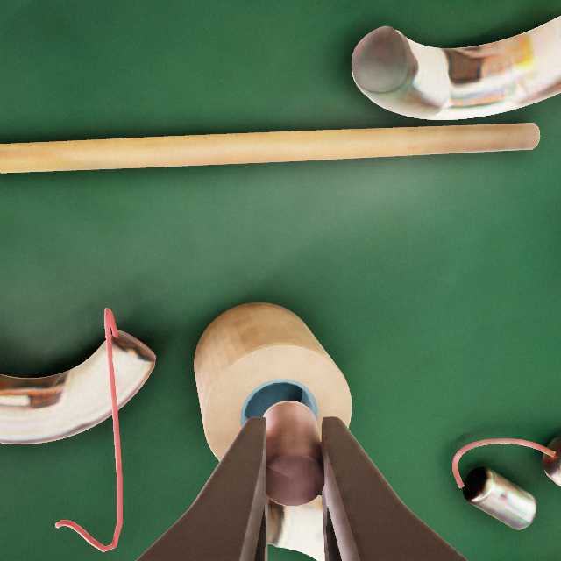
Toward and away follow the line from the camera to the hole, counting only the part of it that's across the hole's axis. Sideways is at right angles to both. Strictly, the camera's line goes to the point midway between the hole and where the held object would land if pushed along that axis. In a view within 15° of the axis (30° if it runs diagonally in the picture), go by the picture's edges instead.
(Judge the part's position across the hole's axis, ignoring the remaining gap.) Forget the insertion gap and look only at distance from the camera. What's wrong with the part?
Too close to the camera.
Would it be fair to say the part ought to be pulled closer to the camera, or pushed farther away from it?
pushed
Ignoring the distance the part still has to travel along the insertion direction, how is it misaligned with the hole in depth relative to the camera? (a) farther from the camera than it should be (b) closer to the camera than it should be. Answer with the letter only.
b
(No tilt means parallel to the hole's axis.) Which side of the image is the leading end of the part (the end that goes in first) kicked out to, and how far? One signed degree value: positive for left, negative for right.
-9°
